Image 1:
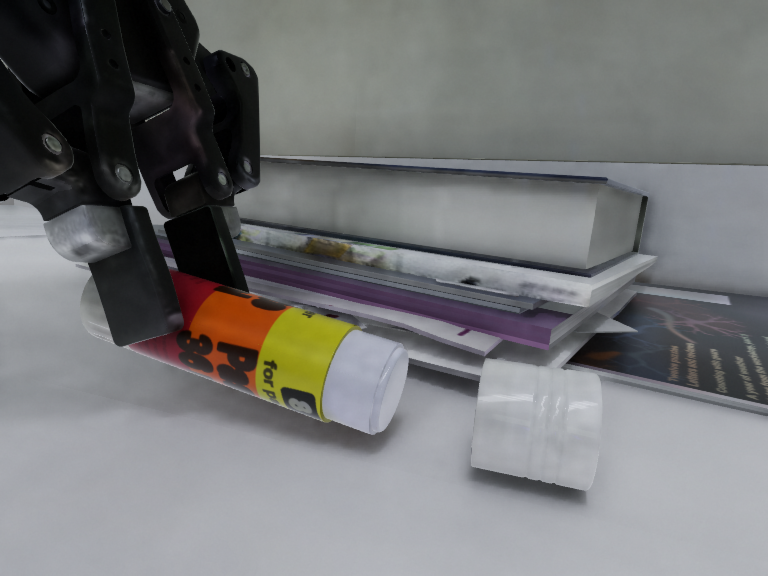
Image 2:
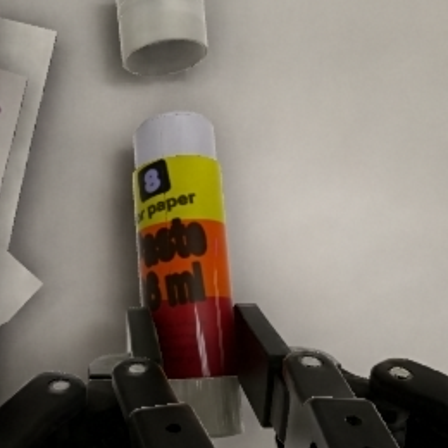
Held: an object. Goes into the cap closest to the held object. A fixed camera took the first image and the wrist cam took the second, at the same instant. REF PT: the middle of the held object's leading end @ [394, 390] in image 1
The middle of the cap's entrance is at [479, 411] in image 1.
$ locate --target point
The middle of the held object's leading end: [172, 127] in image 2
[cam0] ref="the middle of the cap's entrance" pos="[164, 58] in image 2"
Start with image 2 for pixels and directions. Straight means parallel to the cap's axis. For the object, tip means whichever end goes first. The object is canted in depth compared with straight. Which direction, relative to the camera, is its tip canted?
Away from the camera
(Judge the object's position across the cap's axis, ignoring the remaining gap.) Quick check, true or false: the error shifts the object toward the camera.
True
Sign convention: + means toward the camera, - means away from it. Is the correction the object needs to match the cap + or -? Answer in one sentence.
The correction is -.
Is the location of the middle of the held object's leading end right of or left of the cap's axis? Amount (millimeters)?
0 mm
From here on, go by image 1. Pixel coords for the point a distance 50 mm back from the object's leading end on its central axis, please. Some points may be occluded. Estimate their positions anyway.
[245, 340]
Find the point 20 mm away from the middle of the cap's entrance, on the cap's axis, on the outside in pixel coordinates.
[407, 398]
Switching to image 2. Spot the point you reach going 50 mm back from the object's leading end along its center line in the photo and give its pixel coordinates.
[184, 272]
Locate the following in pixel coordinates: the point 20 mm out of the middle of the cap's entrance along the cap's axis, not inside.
[170, 117]
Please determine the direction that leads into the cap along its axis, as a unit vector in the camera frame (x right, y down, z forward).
[-0.10, -1.00, -0.01]
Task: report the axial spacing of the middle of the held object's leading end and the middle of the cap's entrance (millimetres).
24 mm
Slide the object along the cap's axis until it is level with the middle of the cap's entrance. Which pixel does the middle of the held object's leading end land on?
[165, 56]
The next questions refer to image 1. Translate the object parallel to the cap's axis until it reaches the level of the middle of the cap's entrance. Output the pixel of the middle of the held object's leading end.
[479, 405]
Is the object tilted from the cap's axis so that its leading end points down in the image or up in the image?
down
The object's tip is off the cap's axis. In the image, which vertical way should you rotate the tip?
Up
